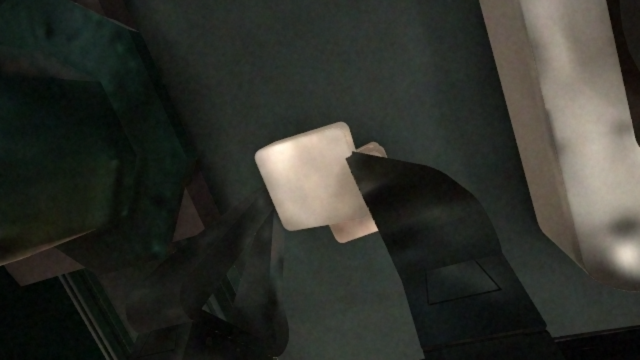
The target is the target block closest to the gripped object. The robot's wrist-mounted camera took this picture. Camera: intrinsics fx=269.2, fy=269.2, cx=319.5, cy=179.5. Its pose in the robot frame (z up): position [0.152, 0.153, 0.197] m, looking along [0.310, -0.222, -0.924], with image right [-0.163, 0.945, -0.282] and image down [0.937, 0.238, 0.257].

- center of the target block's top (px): (356,200)
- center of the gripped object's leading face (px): (319,171)
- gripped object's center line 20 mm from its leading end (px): (311,184)
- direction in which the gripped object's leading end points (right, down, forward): [0.16, -0.31, 0.94]
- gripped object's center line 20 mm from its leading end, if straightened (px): (306,181)
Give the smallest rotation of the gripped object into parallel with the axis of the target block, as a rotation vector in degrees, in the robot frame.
[8, -1, 0]
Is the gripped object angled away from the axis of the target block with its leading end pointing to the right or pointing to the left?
left
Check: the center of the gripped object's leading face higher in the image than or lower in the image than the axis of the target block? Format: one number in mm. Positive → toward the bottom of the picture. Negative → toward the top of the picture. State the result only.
-16.2
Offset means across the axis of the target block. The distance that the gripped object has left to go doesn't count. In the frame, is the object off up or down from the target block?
up
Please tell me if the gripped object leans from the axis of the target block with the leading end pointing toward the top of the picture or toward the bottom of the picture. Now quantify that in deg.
up, 3 deg
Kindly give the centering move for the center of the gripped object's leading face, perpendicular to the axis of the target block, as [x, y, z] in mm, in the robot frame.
[12.9, 20.4, 0.0]
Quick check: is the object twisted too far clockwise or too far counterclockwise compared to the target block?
clockwise
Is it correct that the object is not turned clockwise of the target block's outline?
No
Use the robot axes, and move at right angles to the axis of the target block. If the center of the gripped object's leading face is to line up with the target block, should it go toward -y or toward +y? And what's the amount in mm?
+y, 20.4 mm
